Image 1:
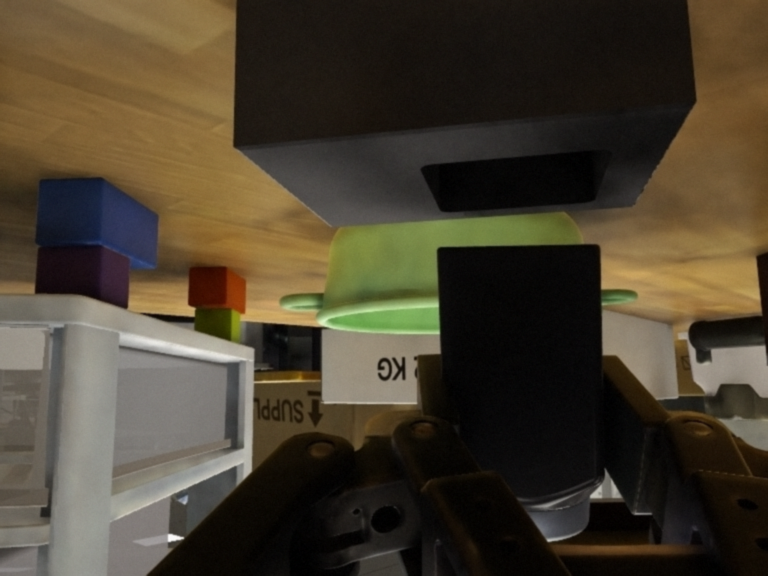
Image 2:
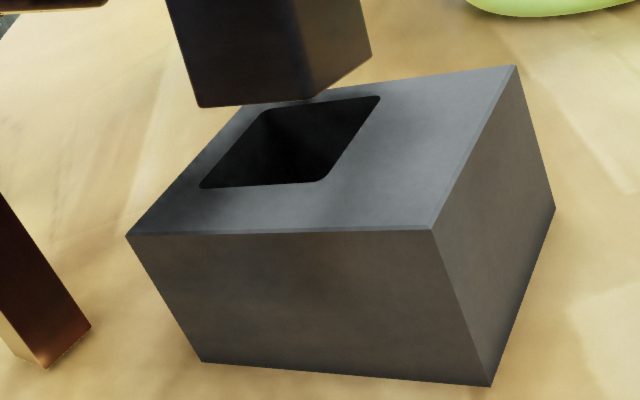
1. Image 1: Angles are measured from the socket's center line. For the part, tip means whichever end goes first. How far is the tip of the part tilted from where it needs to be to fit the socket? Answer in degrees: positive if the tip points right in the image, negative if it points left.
+2°

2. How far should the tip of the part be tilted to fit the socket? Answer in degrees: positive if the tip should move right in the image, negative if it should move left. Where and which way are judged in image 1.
-2°

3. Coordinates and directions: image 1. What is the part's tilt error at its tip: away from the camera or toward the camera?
The tip is off by 12° toward the camera.

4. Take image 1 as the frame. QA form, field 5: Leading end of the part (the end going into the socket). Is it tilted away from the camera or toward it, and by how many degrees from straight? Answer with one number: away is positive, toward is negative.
-12°

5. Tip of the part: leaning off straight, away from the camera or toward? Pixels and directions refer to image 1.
Toward

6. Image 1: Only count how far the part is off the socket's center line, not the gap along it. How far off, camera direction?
8.8 mm too far from the camera.

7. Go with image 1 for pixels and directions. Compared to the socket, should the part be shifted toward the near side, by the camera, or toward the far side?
Toward the near side, 8.8 mm.

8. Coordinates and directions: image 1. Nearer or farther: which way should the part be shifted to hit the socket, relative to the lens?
Nearer
